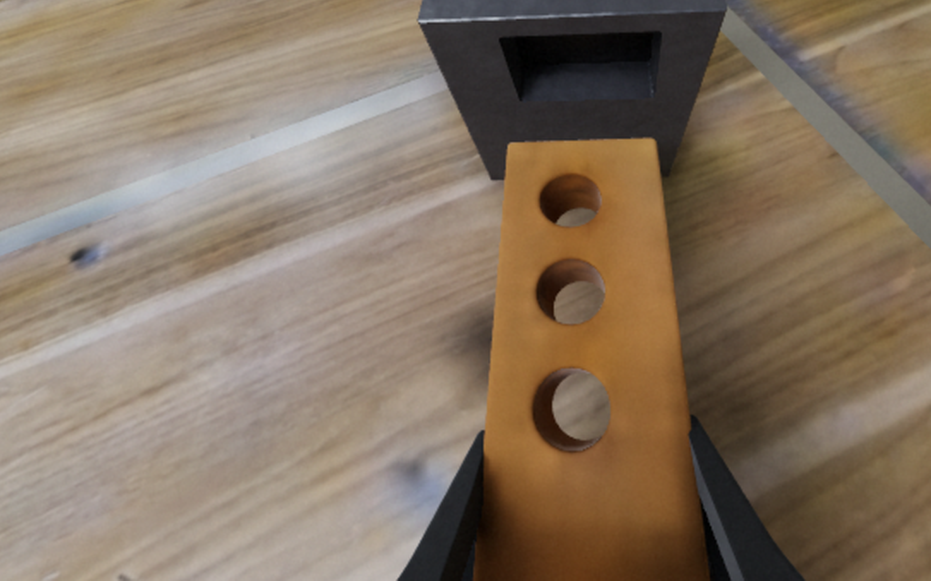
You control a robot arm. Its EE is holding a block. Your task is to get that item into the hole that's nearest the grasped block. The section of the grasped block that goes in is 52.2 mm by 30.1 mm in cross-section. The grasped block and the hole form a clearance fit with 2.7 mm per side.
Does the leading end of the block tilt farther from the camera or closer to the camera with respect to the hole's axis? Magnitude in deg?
Closer, 1°

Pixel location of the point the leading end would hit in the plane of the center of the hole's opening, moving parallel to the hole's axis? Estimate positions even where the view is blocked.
[584, 93]

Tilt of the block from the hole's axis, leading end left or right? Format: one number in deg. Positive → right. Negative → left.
0

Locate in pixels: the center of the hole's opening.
[583, 70]

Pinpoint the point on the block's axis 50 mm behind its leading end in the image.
[587, 301]

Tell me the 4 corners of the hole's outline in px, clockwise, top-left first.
[498, 37], [668, 30], [654, 98], [515, 102]

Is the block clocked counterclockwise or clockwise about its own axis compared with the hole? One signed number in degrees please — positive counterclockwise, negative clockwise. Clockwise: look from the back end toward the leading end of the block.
1

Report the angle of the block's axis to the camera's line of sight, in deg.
61°

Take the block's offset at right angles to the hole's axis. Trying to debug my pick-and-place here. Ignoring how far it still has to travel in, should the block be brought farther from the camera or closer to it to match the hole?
Closer

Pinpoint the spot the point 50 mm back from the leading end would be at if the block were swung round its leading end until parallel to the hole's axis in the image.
[587, 300]

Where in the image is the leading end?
[585, 160]

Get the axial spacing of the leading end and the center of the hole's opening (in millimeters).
31.3 mm

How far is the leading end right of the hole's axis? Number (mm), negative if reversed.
0.1
